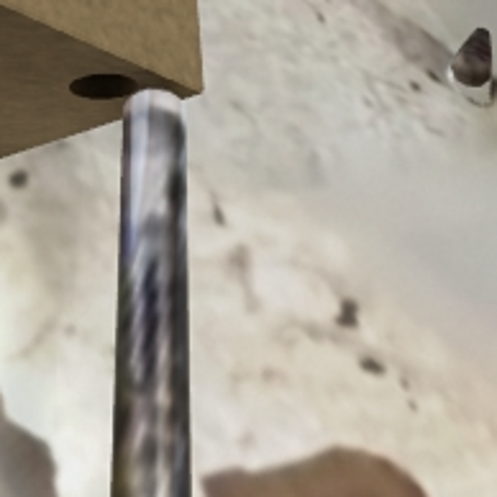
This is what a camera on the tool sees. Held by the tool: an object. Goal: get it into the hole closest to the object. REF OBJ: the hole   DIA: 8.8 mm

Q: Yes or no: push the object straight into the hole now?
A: No. Swing the object's rear end 3 deg right and 18 deg away from the camera, pivoting on its leading end. Shift the object 6.4 mm left and 1.5 mm toward the camera. Then guide it straight in.

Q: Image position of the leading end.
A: [154, 104]

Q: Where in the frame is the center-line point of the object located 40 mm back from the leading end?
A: [151, 412]

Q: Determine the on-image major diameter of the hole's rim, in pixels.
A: 69 px

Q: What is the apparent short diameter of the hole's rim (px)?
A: 26 px

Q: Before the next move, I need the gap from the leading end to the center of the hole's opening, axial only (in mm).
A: 2.1 mm

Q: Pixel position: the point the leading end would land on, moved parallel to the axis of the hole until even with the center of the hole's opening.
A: [153, 89]

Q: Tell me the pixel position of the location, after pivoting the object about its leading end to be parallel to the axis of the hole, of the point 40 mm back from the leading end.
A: [172, 447]
